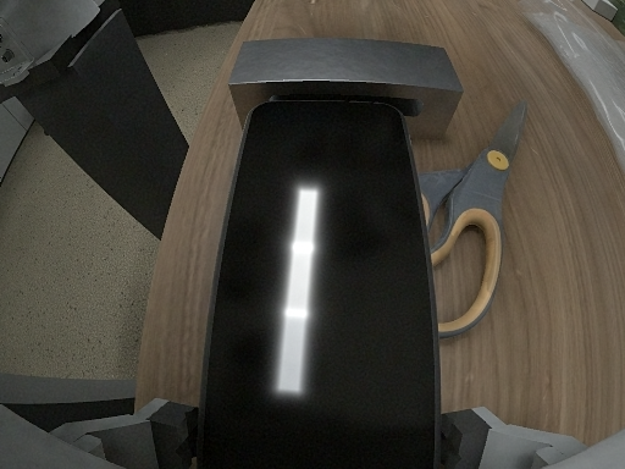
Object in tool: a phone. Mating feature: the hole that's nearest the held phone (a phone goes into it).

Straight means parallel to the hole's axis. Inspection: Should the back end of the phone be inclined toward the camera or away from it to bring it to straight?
The back end should be inclined 4° away from the camera.
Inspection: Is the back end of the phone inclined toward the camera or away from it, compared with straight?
The back end is inclined 4° toward the camera.
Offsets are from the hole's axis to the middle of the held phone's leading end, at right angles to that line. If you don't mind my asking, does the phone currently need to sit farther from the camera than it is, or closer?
farther
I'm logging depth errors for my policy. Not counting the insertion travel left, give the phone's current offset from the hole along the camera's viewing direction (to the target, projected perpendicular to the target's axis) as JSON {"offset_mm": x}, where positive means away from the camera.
{"offset_mm": -2.8}
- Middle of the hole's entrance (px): (347, 104)
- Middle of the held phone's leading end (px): (326, 104)
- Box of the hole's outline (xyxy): [270, 94, 423, 116]
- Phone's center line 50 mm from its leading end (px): (325, 184)
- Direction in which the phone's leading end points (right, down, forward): [0.03, -0.89, 0.45]
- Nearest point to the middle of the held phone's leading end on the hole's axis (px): (347, 108)
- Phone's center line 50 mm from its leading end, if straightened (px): (325, 189)
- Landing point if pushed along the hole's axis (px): (326, 100)
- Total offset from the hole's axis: 10.8 mm
